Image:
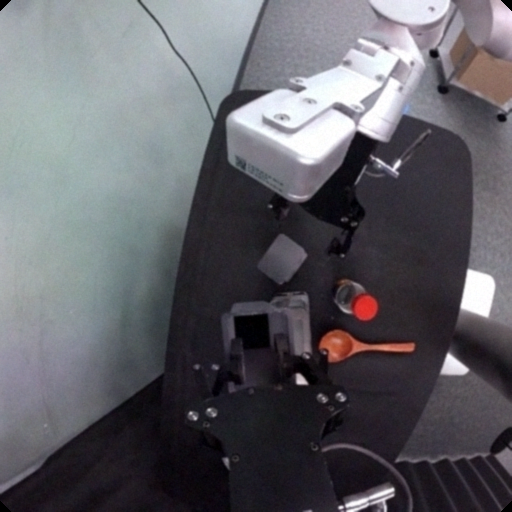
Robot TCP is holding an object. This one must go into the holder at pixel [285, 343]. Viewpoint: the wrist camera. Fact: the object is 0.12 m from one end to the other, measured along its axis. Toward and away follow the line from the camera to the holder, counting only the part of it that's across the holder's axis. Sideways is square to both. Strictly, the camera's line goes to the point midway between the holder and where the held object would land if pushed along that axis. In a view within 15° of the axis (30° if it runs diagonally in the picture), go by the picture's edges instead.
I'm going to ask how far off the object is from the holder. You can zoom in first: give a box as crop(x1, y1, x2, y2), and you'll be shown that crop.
crop(180, 220, 360, 400)
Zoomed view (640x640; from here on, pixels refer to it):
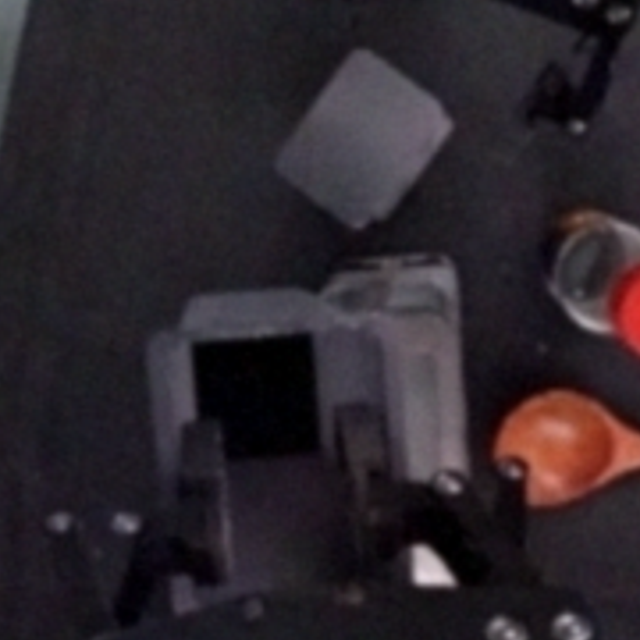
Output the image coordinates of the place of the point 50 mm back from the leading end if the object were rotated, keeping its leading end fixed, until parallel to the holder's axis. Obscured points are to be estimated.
[217, 419]
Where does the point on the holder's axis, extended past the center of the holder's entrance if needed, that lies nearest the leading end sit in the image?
[371, 447]
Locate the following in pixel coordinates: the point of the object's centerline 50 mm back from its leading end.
[263, 406]
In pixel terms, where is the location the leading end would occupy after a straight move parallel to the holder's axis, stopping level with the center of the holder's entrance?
[258, 371]
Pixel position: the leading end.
[254, 376]
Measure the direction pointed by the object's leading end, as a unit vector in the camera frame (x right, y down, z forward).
[-0.07, 0.11, 0.99]
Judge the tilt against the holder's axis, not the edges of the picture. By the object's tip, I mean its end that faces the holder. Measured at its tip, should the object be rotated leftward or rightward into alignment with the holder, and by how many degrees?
Rightward, 11.6°
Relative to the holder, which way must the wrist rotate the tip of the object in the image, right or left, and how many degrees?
Right, 11.6 degrees
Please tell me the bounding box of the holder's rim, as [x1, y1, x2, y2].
[300, 349, 443, 522]
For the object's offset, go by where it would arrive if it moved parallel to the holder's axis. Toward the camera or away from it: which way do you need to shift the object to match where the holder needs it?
Away
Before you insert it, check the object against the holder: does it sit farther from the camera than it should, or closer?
Closer
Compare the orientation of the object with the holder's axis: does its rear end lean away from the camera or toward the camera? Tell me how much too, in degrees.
toward, 10.9 degrees
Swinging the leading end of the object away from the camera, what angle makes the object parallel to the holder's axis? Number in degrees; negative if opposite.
-10.9
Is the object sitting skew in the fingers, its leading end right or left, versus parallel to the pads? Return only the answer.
left
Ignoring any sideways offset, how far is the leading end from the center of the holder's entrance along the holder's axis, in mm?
Hard to tell at this size: roughly 1 to 33 mm. A closer look would help.
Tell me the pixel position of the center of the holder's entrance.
[373, 440]
